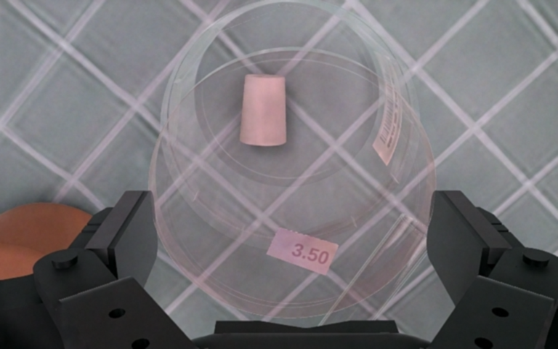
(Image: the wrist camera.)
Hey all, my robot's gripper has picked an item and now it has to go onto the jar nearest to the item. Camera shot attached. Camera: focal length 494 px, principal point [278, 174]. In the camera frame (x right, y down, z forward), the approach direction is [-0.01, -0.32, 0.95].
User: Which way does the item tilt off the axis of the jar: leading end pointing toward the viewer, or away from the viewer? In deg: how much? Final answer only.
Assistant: toward, 1.5 degrees

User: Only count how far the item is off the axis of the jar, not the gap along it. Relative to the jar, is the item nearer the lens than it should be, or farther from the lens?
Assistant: Farther

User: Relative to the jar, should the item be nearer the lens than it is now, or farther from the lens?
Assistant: Nearer

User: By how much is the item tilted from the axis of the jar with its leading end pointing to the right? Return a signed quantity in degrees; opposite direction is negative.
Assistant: 0.0

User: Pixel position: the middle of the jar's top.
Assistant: [290, 135]

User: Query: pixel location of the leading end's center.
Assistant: [291, 185]

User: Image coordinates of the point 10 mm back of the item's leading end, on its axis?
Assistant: [292, 198]

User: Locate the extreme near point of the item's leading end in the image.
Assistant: [277, 47]

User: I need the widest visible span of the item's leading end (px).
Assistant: 272 px

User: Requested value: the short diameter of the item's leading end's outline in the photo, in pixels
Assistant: 252 px

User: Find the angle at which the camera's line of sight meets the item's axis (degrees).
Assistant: 21.7 degrees

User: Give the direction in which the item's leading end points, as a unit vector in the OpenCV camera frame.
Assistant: [-0.01, -0.35, 0.94]

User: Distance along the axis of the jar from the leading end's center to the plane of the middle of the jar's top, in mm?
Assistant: Hard to tell when looking along the axis: roughly 0 to 9 mm. A look from the side would settle it.

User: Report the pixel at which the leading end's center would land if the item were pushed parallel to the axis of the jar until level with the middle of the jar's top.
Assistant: [291, 181]
